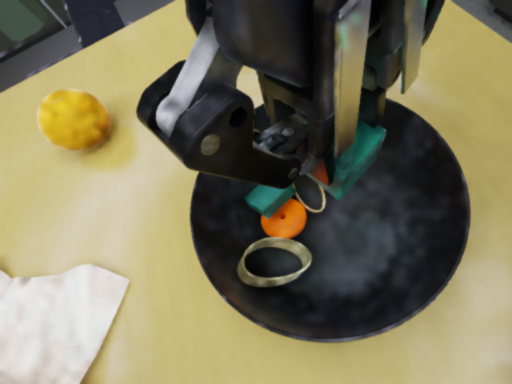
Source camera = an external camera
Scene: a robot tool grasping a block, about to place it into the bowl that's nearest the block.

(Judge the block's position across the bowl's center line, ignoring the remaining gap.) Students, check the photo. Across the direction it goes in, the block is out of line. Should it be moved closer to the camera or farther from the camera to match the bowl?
Closer
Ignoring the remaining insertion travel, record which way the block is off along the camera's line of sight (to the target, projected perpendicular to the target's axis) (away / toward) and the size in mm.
Away, 15.5 mm
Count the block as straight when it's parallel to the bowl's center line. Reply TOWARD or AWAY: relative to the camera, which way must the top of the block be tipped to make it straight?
AWAY
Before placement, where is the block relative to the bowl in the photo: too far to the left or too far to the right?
It's too far to the right.
